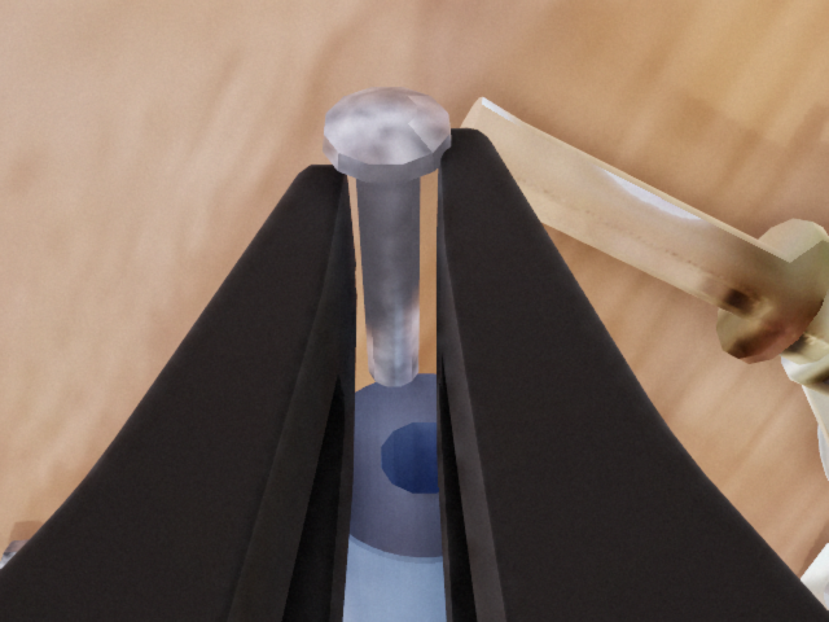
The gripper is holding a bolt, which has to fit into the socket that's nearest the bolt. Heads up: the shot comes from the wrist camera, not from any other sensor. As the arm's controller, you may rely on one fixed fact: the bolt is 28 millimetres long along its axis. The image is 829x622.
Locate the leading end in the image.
(393, 366)
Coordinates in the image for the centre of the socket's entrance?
(424, 456)
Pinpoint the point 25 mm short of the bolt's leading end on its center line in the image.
(387, 142)
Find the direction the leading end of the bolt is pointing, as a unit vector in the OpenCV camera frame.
[0.00, 0.65, 0.76]
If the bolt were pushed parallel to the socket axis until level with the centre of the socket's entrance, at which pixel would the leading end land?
(396, 455)
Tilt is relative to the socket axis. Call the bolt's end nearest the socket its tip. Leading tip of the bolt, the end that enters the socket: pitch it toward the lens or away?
Toward the lens
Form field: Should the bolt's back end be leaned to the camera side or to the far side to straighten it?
The back end should be leaned 6° to the far side.
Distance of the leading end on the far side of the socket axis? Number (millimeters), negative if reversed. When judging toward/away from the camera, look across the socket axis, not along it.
0.1
